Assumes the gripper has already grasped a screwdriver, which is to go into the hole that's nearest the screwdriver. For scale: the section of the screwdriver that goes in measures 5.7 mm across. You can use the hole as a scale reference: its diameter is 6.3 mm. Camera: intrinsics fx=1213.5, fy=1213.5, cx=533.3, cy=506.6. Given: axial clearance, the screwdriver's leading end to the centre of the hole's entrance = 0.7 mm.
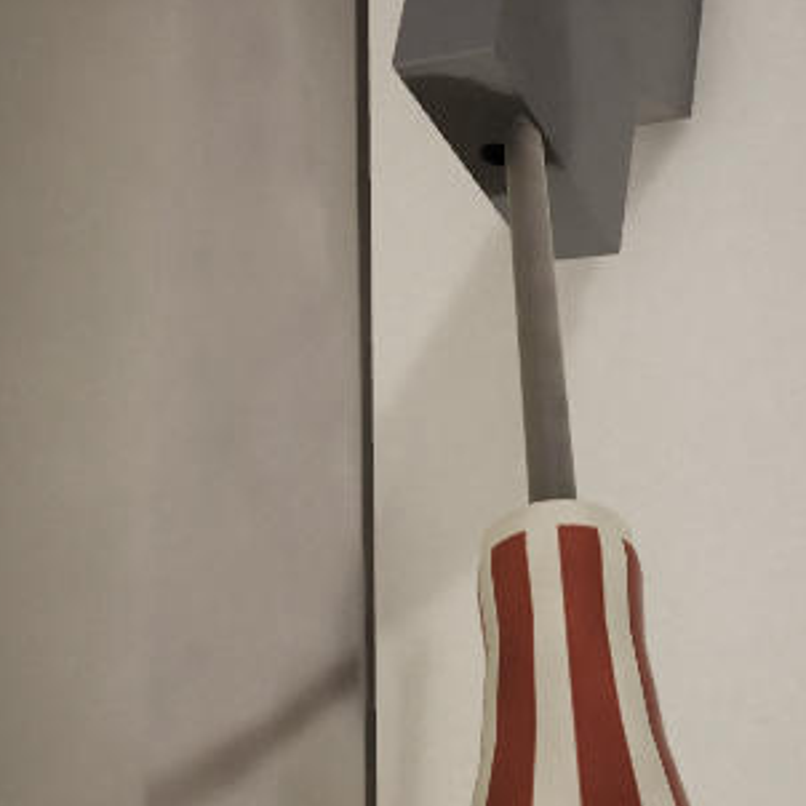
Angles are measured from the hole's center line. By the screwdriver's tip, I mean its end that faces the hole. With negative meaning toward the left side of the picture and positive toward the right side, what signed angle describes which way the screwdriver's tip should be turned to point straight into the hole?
+8°
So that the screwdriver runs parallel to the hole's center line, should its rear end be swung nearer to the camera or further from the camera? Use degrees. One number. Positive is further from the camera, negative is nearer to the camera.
18
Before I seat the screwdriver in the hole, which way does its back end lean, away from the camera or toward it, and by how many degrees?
Toward the camera, by 18 degrees.
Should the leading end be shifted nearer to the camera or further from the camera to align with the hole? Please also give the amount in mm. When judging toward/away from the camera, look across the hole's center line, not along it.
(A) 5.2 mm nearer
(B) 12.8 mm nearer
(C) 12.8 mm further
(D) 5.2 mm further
C
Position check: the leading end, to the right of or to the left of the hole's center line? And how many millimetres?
2.3 mm right
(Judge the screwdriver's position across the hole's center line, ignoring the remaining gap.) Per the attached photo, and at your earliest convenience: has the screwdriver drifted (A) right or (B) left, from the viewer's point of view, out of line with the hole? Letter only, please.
A
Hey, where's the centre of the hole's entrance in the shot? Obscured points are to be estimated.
[498, 154]
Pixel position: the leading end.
[520, 112]
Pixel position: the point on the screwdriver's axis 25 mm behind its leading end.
[529, 223]
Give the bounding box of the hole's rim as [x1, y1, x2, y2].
[479, 143, 518, 166]
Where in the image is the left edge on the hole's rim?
[479, 151]
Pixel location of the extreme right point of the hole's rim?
[518, 158]
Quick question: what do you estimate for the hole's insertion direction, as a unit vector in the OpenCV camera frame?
[0.13, -0.94, 0.32]
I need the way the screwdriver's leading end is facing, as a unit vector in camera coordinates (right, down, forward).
[-0.05, -0.81, 0.59]
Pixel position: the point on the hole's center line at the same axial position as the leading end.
[498, 158]
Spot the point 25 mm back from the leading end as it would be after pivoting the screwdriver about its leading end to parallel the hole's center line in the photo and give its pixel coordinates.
[498, 257]
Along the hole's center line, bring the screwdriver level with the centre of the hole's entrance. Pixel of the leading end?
[521, 108]
